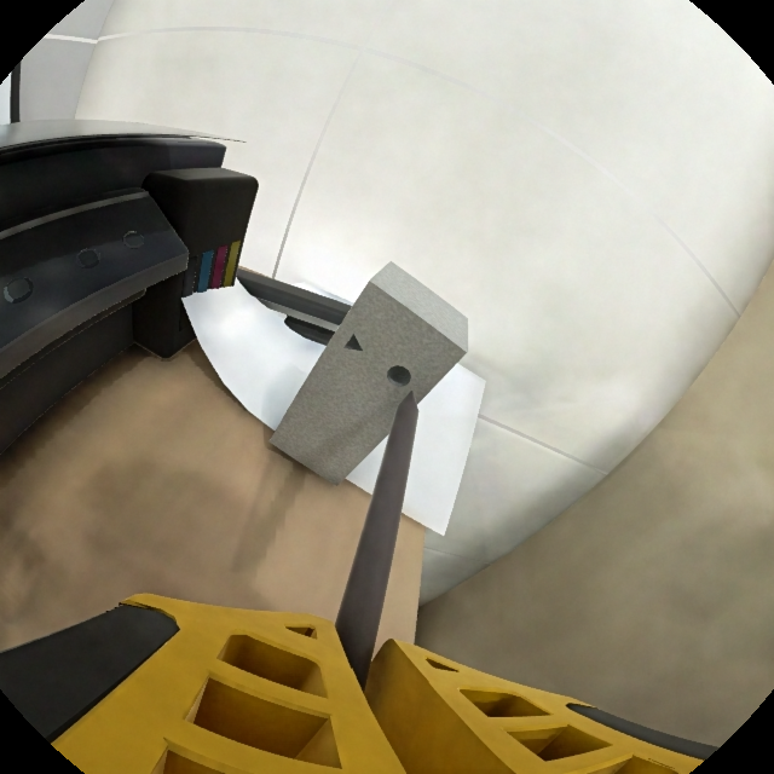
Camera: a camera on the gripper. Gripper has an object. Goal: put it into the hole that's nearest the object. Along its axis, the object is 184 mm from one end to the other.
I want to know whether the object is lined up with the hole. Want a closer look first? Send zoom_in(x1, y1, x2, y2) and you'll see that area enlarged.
zoom_in(340, 320, 470, 450)
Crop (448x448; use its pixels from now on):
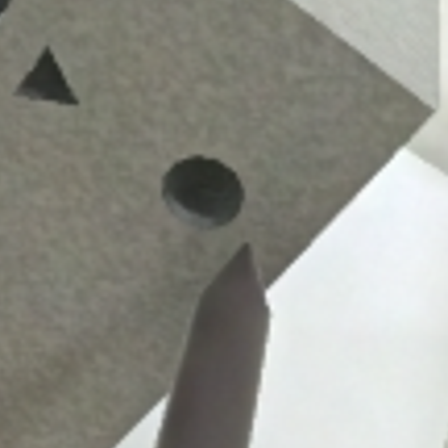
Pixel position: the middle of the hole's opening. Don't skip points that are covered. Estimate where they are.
[202, 193]
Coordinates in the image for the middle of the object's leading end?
[246, 245]
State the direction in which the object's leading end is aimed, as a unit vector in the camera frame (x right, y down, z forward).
[0.17, -0.48, 0.86]
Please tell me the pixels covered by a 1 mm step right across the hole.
8.5
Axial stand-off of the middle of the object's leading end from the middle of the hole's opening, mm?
6.1 mm
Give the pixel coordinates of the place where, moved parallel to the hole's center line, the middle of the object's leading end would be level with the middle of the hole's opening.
[254, 218]
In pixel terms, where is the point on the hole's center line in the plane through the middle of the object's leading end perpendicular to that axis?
[192, 220]
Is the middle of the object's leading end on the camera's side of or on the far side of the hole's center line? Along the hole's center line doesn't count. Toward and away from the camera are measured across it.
Far side
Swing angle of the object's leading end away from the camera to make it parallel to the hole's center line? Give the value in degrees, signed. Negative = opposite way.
-3
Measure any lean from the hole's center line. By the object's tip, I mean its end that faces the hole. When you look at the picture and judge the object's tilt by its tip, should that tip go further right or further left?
The tip should go further right.
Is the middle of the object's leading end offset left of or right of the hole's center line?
Right
